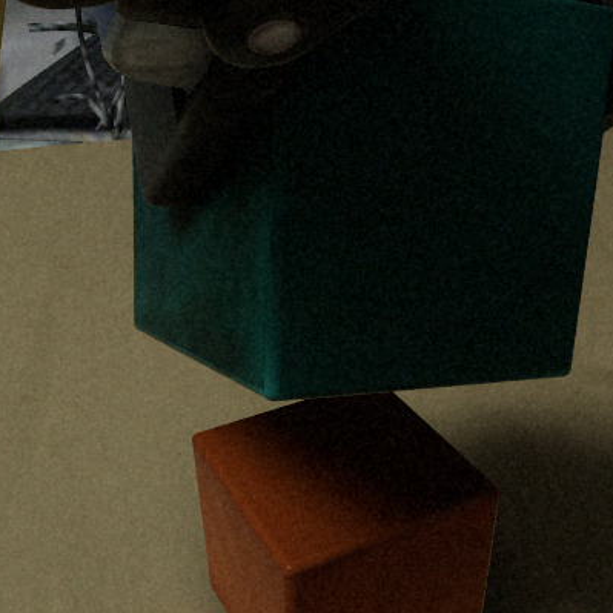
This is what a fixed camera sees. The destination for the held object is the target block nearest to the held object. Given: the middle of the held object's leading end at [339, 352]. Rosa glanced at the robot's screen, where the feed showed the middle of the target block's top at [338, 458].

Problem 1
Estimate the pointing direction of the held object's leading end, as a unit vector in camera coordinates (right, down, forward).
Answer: [-0.06, 0.96, 0.26]
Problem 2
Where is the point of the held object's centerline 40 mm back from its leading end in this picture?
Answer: [358, 80]
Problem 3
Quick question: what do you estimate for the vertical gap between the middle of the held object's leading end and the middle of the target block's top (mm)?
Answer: 21.1 mm
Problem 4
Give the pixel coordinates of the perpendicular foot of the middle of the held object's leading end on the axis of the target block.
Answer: [338, 353]
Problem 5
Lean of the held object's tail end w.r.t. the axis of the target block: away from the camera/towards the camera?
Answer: away
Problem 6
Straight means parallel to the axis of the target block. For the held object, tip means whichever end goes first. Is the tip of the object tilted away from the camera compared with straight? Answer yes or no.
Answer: no
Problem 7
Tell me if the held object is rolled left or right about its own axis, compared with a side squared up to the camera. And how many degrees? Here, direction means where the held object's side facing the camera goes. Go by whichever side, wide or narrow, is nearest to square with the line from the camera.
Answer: right, 32 degrees
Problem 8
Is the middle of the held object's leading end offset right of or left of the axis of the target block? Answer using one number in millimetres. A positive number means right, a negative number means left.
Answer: 0.1
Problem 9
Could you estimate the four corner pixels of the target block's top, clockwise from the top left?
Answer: [188, 431], [379, 373], [505, 489], [284, 574]
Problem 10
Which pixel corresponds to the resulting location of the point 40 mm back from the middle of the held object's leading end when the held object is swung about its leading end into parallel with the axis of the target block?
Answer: [339, 89]
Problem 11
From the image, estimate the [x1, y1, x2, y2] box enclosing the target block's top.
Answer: [188, 373, 505, 574]
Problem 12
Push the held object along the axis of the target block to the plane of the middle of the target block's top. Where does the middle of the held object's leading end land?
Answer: [339, 458]
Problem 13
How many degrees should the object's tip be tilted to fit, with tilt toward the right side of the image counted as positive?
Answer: 4°
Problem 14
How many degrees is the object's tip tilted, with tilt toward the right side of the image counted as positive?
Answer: -4°
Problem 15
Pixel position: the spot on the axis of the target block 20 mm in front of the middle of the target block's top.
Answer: [338, 359]
